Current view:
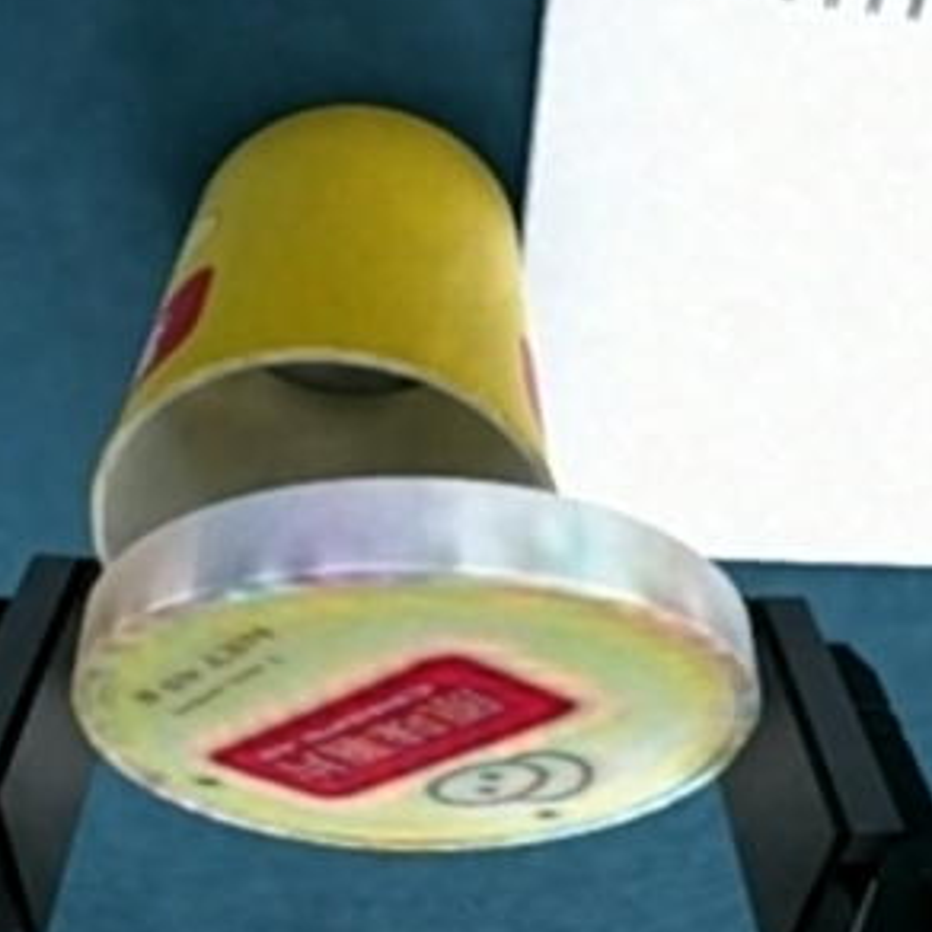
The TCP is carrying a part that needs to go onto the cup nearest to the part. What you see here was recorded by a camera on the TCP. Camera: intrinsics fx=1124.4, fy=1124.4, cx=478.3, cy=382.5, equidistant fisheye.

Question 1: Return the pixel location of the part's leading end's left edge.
(90, 651)
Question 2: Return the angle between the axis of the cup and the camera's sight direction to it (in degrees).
44
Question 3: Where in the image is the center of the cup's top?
(325, 550)
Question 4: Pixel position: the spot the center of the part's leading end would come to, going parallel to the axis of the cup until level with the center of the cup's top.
(416, 462)
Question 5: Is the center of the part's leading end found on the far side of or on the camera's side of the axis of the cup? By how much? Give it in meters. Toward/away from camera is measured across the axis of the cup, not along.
0.017 m to the camera's side
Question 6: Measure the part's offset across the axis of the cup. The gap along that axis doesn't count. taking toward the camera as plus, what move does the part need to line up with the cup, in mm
-17 mm
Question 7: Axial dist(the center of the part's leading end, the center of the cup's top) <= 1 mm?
No
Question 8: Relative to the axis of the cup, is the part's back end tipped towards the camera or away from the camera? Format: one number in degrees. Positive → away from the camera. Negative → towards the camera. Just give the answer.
14
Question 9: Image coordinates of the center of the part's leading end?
(416, 672)
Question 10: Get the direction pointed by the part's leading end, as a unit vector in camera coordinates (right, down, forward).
[-0.02, -0.75, 0.66]
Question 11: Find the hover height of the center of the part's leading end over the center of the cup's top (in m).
0.036
